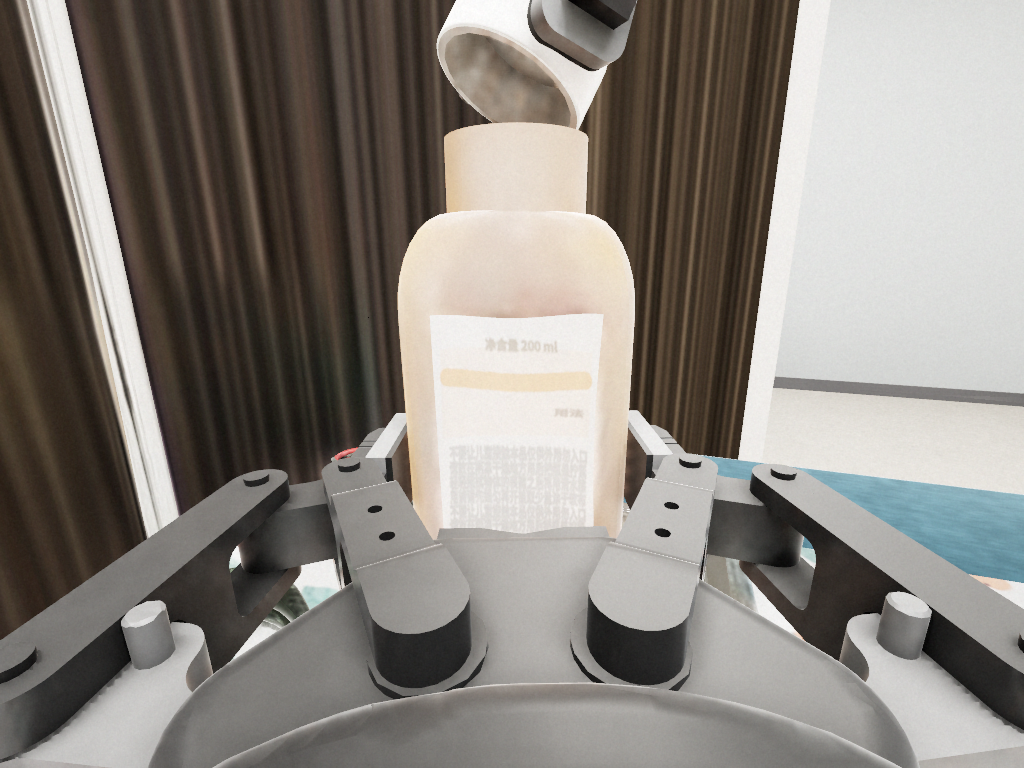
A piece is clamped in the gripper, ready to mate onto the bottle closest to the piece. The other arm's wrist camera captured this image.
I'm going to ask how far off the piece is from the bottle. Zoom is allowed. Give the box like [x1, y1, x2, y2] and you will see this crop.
[400, 0, 700, 300]
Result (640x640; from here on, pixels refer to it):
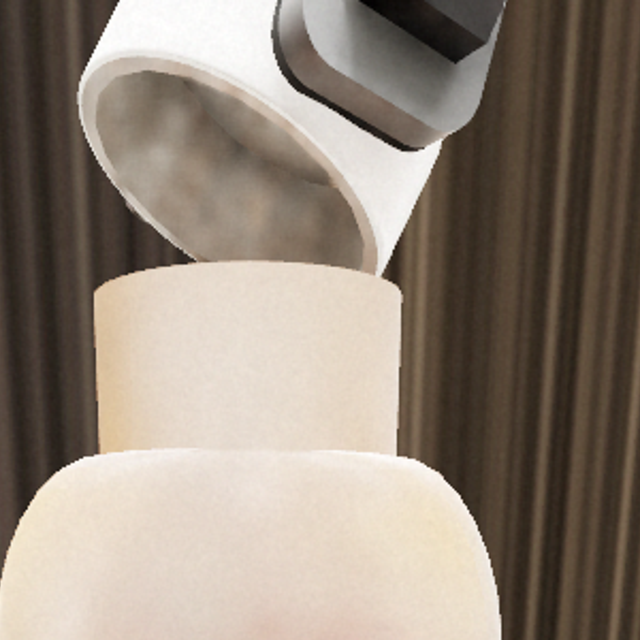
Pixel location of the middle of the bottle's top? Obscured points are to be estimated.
(246, 301)
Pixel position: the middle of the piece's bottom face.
(230, 197)
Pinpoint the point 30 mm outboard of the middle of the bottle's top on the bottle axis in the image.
(245, 7)
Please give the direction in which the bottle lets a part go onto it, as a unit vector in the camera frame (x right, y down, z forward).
[0.01, 0.96, 0.27]
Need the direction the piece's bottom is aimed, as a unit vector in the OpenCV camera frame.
[-0.45, 0.89, 0.03]
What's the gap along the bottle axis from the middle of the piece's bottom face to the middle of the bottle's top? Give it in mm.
12.7 mm
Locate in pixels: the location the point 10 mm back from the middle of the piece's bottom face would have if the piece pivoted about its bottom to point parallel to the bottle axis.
(229, 102)
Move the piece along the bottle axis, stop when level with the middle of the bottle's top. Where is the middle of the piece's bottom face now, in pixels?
(231, 311)
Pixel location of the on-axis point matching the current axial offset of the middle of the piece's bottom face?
(246, 181)
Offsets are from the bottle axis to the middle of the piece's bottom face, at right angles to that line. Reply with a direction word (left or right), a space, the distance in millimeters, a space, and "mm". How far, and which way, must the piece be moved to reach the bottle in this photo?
right 2.0 mm
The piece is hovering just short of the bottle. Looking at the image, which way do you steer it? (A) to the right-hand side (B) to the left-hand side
A
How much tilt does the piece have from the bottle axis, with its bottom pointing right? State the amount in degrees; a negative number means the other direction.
-26.9
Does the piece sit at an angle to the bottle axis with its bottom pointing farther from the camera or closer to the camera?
Closer
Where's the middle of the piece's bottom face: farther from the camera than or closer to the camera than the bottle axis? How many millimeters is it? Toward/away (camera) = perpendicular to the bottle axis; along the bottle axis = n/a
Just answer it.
5.4 mm farther
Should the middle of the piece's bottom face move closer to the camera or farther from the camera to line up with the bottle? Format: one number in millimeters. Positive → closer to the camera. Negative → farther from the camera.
5.4
